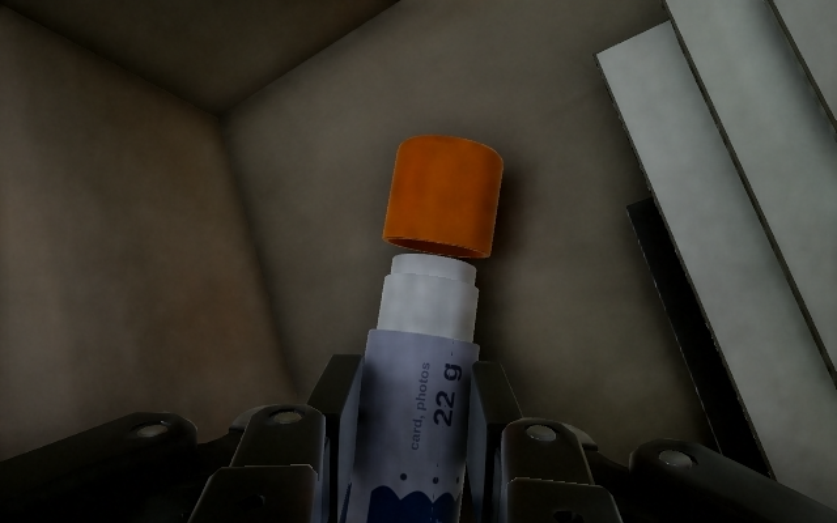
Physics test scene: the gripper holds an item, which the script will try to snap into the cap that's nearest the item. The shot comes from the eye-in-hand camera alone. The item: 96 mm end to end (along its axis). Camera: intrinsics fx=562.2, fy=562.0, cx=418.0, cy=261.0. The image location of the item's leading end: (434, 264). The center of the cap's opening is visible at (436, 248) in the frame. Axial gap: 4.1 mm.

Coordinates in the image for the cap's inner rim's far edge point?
(435, 253)
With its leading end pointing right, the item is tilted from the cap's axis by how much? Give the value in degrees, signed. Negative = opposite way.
-1.0
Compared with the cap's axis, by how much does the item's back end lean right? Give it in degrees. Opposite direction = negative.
+1.0
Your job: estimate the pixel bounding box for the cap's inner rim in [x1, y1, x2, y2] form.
[388, 238, 484, 257]
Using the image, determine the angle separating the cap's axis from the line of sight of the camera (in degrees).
83.6 degrees
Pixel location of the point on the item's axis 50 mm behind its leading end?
(404, 478)
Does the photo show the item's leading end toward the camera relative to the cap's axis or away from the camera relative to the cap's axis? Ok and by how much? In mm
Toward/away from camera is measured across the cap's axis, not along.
Hard to tell from this view: probably between 3.0 mm toward and 10.0 mm away. I'd look again from closer, or from another side.
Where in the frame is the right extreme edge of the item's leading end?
(476, 270)
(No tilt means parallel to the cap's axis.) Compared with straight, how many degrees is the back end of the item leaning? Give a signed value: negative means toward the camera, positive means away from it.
-7.4°
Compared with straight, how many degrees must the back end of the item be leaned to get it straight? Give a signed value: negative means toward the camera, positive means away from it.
+7.4°
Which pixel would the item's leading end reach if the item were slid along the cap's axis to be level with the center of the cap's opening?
(437, 248)
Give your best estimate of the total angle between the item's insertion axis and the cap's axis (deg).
7.5 degrees
